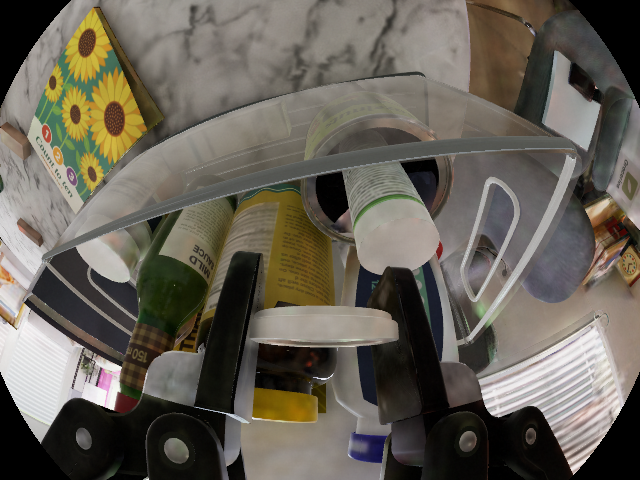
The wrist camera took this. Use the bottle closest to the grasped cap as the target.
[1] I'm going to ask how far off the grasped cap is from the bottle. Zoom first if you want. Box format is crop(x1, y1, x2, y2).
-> crop(160, 90, 550, 480)
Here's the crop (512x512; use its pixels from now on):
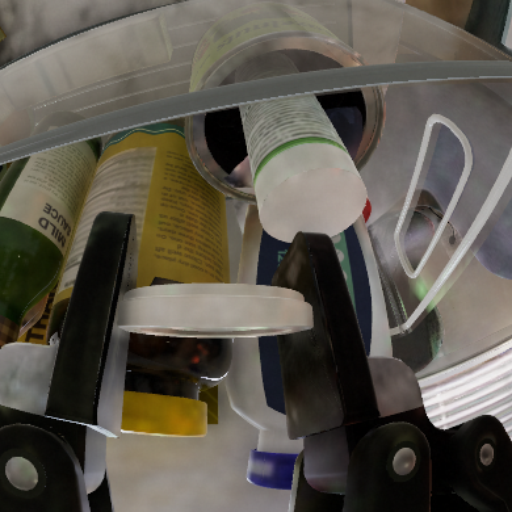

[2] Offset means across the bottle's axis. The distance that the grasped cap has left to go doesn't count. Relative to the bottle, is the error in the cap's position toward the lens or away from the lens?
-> Toward the lens

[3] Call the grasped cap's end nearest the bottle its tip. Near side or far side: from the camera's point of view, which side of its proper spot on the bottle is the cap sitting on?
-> Near side

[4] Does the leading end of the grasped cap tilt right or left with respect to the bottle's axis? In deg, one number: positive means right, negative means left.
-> 5

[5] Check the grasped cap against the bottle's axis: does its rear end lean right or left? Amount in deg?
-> left, 5°

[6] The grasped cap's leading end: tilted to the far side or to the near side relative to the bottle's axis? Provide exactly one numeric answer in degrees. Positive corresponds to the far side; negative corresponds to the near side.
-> -15

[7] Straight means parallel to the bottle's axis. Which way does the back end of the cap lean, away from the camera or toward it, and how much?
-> Away from the camera, 15 degrees.

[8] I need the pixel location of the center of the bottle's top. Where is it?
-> [315, 210]

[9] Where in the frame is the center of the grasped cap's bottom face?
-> [213, 301]

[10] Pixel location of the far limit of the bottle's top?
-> [315, 243]

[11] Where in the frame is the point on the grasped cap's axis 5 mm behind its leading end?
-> [213, 329]

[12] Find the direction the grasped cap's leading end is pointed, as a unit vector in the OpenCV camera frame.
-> [0.01, -0.88, 0.48]

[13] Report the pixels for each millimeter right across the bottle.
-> 3.8

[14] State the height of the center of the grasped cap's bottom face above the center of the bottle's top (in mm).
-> 27.1 mm

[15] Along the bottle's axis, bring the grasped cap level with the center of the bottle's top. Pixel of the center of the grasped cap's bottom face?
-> [211, 193]
